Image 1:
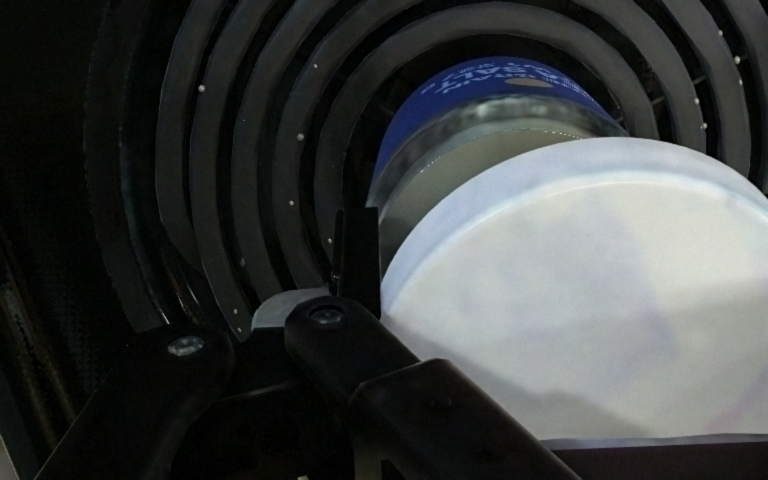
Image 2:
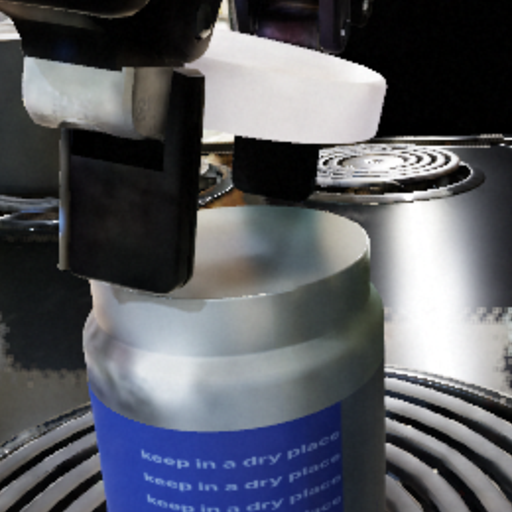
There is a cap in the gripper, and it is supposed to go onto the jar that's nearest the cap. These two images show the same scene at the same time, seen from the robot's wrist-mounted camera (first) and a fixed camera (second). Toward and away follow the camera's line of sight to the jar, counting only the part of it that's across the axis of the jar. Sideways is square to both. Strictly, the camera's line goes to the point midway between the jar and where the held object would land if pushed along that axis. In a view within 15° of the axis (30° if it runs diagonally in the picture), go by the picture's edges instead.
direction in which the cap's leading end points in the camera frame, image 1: [-0.03, -0.51, 0.86]
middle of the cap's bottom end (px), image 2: (221, 99)
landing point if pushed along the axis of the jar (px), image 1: (556, 268)
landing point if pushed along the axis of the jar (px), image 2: (233, 232)
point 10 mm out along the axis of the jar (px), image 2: (228, 196)
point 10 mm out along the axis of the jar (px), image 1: (528, 300)
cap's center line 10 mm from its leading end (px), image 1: (596, 368)
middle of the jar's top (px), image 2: (232, 242)
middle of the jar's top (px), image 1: (523, 282)
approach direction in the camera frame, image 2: [0.03, 0.95, 0.32]

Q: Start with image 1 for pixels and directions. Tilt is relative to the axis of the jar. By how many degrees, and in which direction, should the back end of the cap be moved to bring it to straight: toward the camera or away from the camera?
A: 14°, toward the camera

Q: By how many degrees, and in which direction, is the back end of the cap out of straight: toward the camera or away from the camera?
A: 14°, away from the camera
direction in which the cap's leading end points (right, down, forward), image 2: [-0.21, 0.93, 0.31]

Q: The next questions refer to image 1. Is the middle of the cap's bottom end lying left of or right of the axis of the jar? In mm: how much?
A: 6.7 mm right

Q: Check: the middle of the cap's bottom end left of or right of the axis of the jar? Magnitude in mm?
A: 6.7 mm right
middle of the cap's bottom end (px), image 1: (581, 328)

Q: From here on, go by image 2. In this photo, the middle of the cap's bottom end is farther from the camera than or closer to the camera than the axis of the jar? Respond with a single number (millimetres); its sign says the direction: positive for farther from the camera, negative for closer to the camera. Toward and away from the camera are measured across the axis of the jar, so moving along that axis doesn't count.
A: +6.7

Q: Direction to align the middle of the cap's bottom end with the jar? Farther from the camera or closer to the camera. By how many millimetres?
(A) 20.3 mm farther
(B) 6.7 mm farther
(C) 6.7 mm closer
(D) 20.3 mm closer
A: C
